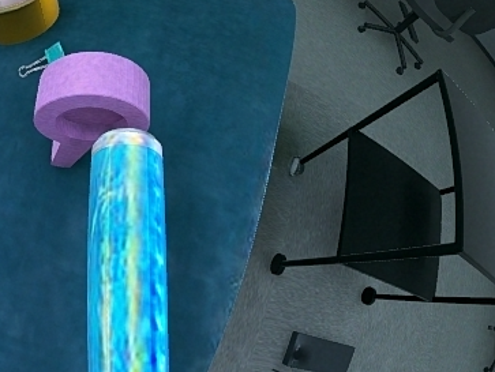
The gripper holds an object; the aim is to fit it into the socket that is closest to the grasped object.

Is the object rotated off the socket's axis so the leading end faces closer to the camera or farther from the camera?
farther
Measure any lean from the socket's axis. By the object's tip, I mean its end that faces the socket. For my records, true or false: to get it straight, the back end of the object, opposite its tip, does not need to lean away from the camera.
False
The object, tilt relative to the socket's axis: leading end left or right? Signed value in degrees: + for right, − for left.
-0.1
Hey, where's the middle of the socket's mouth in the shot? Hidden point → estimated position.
(91, 125)
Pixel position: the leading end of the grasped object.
(127, 144)
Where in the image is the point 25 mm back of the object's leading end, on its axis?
(126, 178)
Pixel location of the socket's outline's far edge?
(92, 140)
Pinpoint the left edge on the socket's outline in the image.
(54, 125)
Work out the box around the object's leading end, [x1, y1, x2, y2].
[96, 127, 158, 159]
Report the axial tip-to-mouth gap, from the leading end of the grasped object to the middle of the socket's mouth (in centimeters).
1.5
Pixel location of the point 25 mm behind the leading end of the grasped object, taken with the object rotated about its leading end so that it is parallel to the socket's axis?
(126, 180)
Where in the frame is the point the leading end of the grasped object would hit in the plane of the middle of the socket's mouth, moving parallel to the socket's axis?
(127, 125)
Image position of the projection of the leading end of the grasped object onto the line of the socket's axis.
(89, 144)
